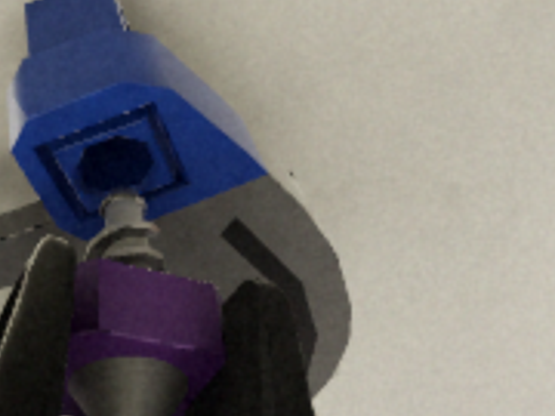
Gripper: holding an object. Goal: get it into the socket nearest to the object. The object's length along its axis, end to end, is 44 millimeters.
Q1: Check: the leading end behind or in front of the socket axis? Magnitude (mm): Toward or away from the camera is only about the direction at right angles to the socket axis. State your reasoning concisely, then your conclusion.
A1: Leading end at [122, 197], socket at [116, 168]
Gap along the axis ≈ 6.8 mm
Pushed straight in, it lands at [115, 167]
Its miss has a component of 0.9 px toward the viewer
Scale that way ≈ 4.42 px/mm
Offset = 0.9 / 4.42 = 0.2 mm
So: 0.2 mm in front
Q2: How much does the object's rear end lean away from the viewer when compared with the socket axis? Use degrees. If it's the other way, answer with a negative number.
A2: -3
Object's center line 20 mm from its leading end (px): [125, 298]
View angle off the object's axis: 44°
